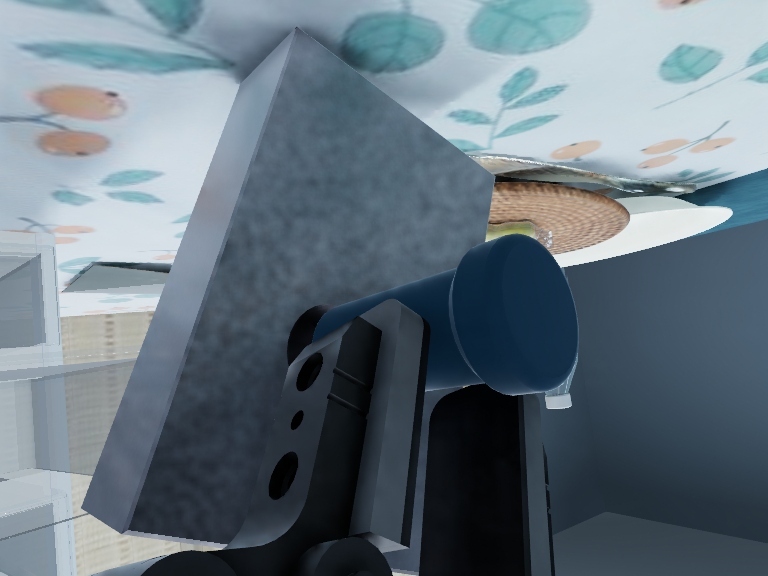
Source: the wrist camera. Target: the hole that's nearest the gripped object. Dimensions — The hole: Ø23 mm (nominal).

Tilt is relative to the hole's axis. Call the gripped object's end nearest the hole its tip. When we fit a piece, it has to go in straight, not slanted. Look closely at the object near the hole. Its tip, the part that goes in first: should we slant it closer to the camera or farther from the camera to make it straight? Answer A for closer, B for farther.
B
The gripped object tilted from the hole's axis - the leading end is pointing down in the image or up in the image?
Down
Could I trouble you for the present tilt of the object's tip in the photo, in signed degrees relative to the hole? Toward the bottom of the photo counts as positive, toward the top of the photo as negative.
+4°
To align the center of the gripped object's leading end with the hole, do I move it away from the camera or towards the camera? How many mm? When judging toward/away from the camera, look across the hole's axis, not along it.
Towards, 0.3 mm
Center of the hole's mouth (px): (330, 353)
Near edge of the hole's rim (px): (287, 358)
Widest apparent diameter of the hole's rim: 100 px
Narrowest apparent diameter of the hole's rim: 82 px
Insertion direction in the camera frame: [-0.63, 0.16, 0.76]
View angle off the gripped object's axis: 42°
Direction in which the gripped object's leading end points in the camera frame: [-0.69, 0.23, 0.68]
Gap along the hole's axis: 7.0 mm
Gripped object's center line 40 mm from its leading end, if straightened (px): (487, 334)
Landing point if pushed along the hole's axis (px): (332, 354)
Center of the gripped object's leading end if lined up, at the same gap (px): (348, 350)
